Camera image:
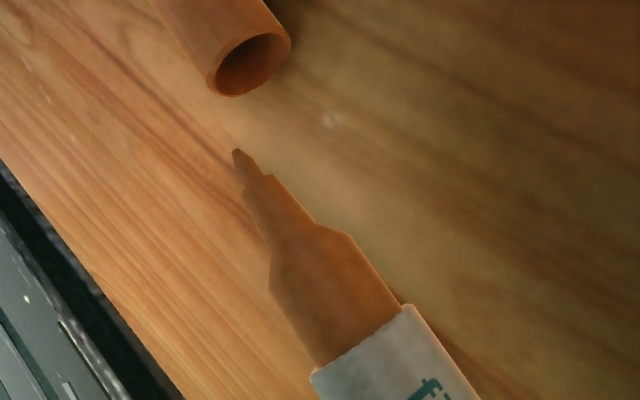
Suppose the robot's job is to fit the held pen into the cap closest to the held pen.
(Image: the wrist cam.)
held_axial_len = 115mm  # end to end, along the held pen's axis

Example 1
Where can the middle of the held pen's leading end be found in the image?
(235, 150)
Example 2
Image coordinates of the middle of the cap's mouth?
(251, 65)
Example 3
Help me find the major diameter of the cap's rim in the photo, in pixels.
84
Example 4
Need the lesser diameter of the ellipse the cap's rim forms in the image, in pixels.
45
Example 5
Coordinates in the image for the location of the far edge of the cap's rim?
(261, 84)
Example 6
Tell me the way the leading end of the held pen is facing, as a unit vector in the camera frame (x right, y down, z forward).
[-0.56, -0.80, 0.23]
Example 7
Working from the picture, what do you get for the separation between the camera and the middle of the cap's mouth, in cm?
5.9 cm
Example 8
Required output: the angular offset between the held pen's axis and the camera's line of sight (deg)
65
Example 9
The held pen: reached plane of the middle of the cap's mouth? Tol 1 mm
No
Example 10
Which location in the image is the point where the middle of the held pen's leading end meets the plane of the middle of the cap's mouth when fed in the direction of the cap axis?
(186, 79)
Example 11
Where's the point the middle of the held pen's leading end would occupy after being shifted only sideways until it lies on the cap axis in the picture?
(297, 129)
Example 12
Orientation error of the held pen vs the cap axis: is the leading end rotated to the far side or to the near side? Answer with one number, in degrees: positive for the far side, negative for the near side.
1
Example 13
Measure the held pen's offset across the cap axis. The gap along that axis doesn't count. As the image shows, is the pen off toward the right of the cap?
No
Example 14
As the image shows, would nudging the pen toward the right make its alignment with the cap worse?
No
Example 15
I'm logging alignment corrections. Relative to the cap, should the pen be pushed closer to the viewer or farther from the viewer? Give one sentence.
It should be pushed farther from the viewer.
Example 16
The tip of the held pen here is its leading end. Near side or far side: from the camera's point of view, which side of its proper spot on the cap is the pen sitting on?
Near side
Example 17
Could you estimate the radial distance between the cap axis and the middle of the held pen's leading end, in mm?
9.4
